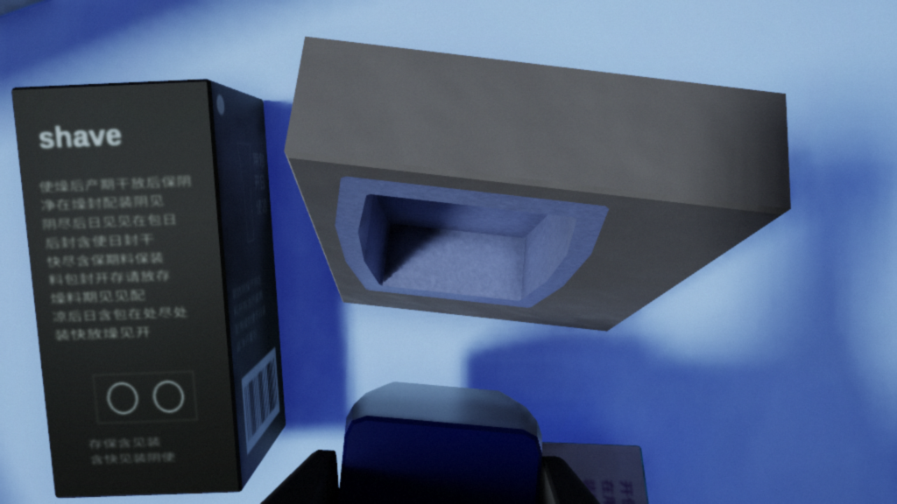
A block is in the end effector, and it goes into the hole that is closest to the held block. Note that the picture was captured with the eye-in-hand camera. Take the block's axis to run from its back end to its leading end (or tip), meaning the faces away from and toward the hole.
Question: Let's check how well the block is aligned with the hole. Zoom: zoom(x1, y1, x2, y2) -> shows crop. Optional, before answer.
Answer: zoom(220, 4, 720, 504)
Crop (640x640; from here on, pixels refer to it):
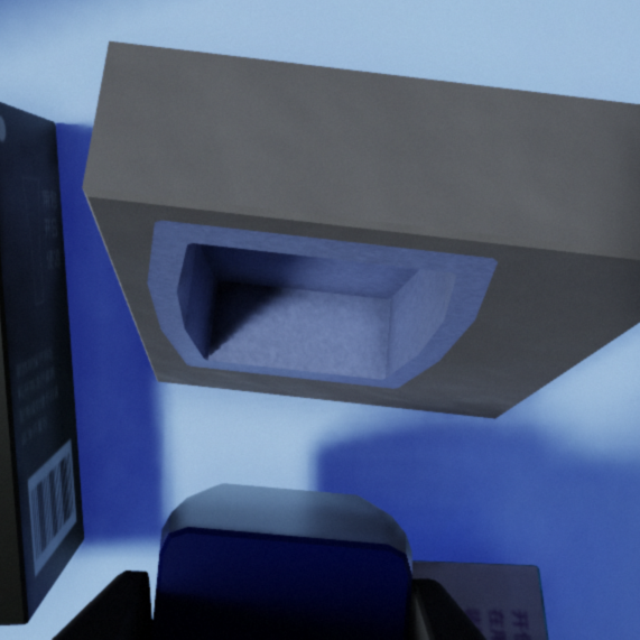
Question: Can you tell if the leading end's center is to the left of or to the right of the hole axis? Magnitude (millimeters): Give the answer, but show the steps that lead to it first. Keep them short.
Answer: Leading end at [289, 507], hole at [305, 325]
Gap along the axis ≈ 24.8 mm
Pushed straight in, it lands at [306, 329]
Its miss has a component of 1.4 px right
Scale that way ≈ 7.14 px/mm
Offset = 1.4 / 7.14 = 0.2 mm
Answer: 0.2 mm right
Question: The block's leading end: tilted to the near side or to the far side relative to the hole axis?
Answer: Near side
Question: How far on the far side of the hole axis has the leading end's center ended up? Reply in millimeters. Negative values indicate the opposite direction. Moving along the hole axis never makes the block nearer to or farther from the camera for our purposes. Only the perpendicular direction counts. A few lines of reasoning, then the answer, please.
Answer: Leading end at [289, 507], hole at [305, 325]
Gap along the axis ≈ 24.8 mm
Pushed straight in, it lands at [306, 329]
Its miss has a component of 4.1 px to the far side
Scale that way ≈ 2.01 px/mm
Offset = 4.1 / 2.01 = 2.0 mm
Answer: 2.0
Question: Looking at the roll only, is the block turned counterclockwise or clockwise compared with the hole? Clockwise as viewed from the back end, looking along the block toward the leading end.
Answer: Counterclockwise
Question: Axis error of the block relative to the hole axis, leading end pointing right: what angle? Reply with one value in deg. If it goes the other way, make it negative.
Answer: -1
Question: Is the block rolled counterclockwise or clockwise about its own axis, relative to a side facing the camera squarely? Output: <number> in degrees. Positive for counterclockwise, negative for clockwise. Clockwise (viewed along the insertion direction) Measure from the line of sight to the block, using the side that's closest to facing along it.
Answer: 0
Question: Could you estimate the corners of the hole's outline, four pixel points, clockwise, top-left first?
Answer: [166, 240], [478, 275], [397, 381], [190, 358]
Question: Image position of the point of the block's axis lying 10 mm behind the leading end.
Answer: [282, 583]
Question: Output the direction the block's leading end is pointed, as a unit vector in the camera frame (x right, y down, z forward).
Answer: [0.09, -0.99, 0.09]
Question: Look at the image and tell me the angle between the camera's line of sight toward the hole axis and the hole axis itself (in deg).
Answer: 74
